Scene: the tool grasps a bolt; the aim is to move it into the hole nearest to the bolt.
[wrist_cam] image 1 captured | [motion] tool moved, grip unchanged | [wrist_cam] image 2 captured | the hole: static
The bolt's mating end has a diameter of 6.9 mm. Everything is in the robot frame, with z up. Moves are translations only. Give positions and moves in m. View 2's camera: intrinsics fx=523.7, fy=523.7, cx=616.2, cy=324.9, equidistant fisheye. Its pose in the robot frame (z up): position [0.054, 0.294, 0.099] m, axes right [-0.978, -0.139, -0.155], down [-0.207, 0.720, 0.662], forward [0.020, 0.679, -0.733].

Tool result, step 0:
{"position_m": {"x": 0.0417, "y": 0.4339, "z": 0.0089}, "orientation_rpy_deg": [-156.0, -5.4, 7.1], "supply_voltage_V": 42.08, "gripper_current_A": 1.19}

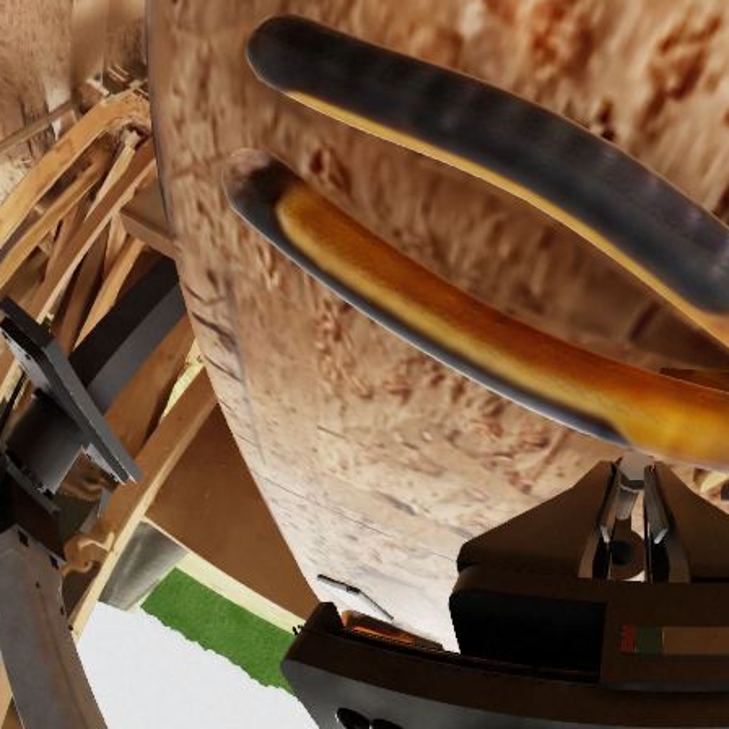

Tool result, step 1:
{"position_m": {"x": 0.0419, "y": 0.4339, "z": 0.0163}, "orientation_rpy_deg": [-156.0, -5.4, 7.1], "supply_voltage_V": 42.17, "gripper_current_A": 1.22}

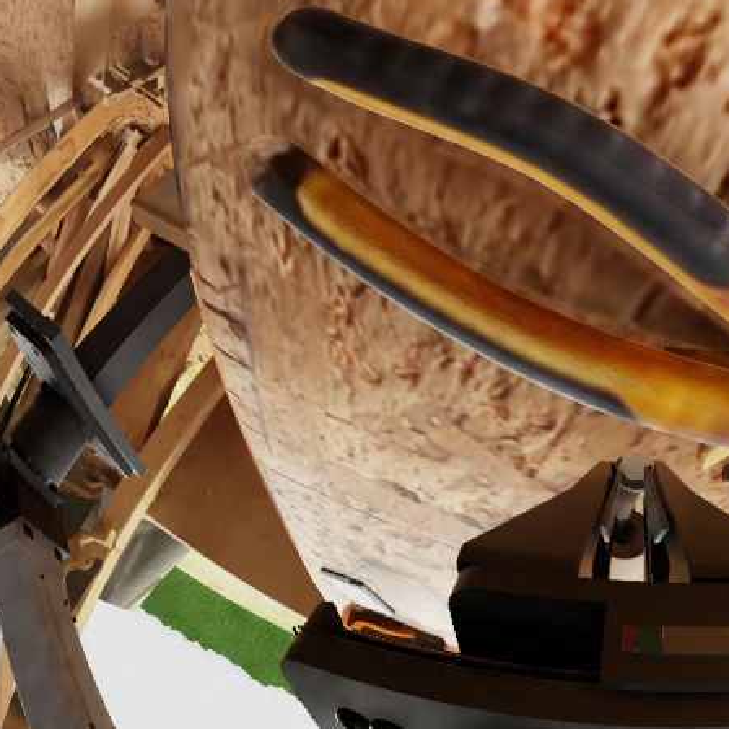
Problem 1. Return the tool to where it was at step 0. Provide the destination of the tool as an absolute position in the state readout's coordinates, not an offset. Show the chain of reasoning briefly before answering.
Now at {"x": 0.0419, "y": 0.4339, "z": 0.0163}
Move by {"x": -0.0002, "y": 0.0000, "z": -0.0074}
x: 0.0419 - 0.0002 = 0.0417
y: 0.4339 + 0.0000 = 0.4339
z: 0.0163 - 0.0074 = 0.0089
So: {"x": 0.0417, "y": 0.4339, "z": 0.0089}
